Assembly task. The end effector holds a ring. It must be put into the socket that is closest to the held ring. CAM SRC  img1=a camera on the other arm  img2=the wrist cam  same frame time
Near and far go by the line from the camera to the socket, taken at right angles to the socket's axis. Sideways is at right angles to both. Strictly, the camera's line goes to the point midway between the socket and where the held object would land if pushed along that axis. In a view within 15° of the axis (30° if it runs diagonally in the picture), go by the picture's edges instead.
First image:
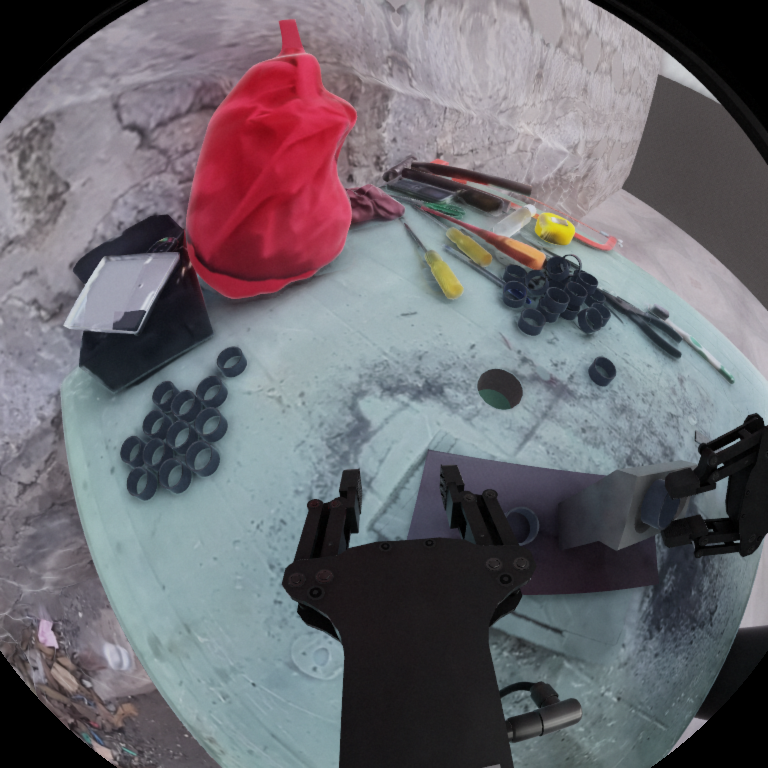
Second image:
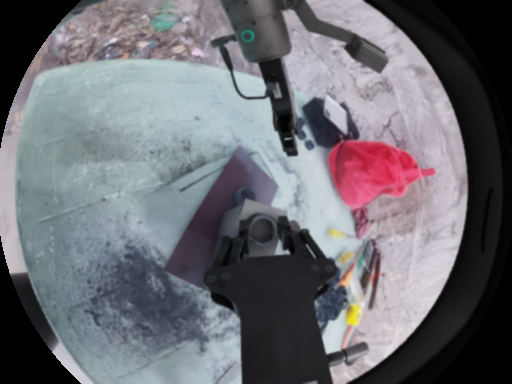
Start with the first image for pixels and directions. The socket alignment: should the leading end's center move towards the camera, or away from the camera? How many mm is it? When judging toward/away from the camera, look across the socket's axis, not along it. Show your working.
Leading end at [653, 501], socket at [649, 509]
Gap along the axis ≈ 0.3 mm
Pushed straight in, it lands at [652, 501]
Its miss has a component of 0.3 px away from the camera
Scale that way ≈ 0.62 px/mm
Offset = 0.3 / 0.62 = 0.5 mm
Answer: 0.5 mm towards
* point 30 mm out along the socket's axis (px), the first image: [685, 524]
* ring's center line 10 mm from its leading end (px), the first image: [664, 505]
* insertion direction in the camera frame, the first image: [-0.19, -0.04, 0.98]
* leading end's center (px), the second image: [263, 230]
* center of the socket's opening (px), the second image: [258, 227]
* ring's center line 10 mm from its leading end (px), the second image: [263, 229]
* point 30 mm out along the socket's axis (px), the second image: [259, 222]
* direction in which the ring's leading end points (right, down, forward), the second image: [0.00, 0.33, 0.94]
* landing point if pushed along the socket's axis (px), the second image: [263, 230]
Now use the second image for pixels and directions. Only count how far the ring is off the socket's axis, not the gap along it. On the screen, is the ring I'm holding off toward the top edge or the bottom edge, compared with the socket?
bottom
